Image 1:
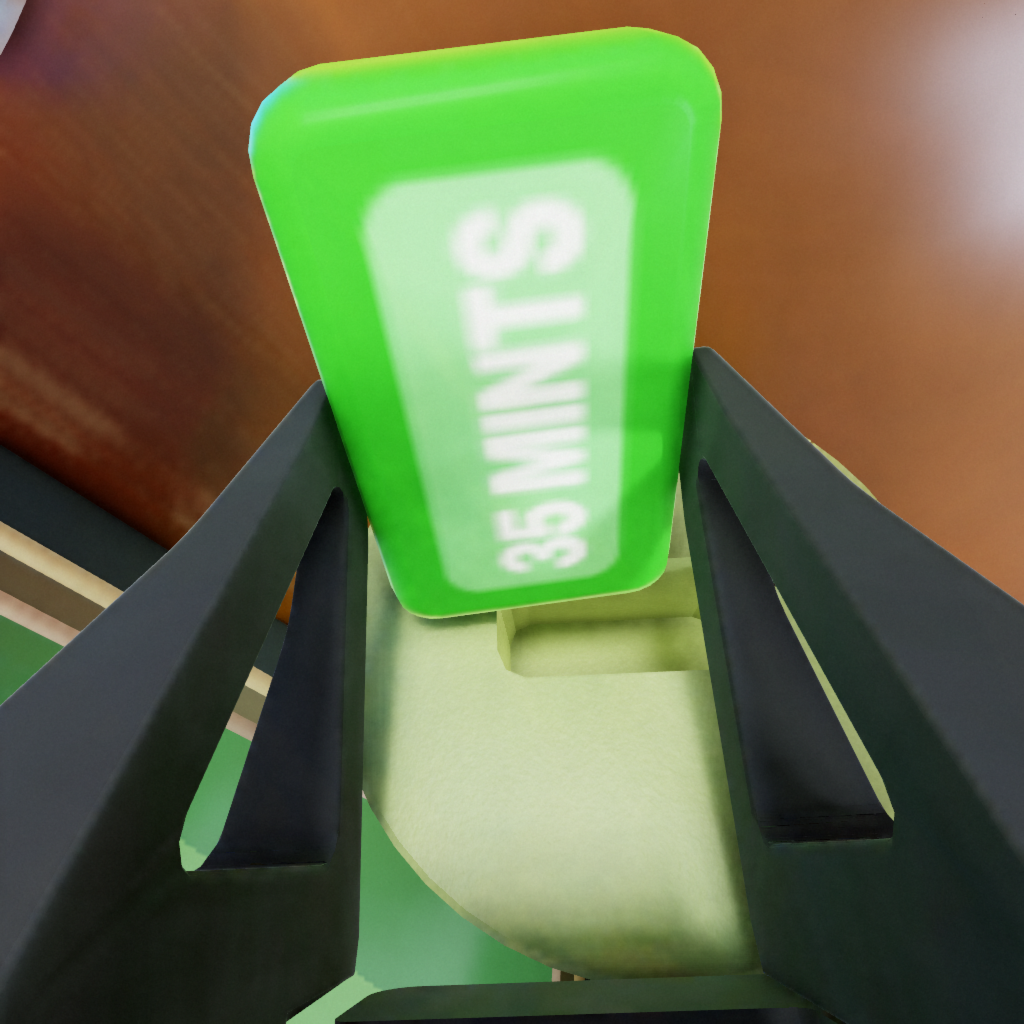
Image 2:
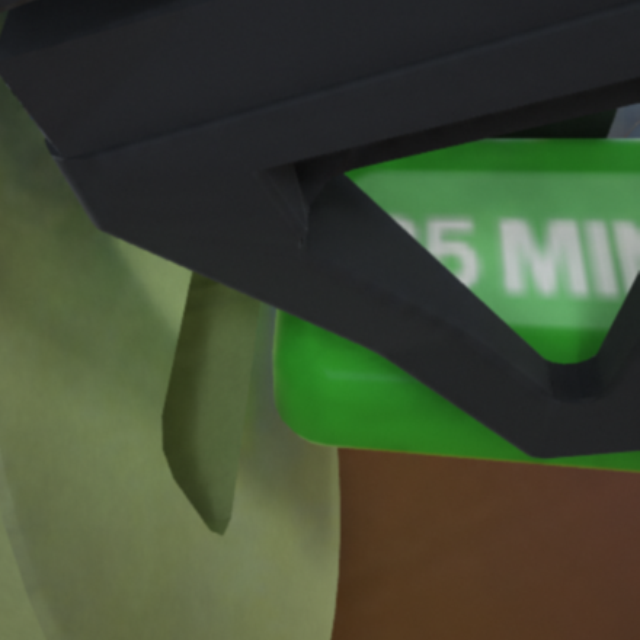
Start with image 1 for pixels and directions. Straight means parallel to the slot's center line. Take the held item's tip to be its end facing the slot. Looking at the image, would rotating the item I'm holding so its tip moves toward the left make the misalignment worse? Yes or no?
No

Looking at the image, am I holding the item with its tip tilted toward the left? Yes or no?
No

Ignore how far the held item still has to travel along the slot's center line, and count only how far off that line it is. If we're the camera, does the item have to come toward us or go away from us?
toward us

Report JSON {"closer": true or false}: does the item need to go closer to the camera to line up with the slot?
{"closer": true}

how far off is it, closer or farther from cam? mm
farther, 4.1 mm

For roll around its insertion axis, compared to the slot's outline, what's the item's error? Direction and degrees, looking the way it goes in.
Counterclockwise 6°

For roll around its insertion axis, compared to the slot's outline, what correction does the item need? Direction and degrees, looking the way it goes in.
Clockwise 6°

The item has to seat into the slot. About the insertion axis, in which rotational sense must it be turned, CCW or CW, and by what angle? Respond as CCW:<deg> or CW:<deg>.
CW:6

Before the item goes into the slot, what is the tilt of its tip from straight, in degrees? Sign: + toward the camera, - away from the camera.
+19°

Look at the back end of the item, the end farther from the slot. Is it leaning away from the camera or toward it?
Away

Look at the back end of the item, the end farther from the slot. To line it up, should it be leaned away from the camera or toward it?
Toward it

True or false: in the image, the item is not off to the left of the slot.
False

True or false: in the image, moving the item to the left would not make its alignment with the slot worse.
False

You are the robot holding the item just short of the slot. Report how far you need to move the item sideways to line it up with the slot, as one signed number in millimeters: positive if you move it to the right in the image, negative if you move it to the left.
+19.4 mm
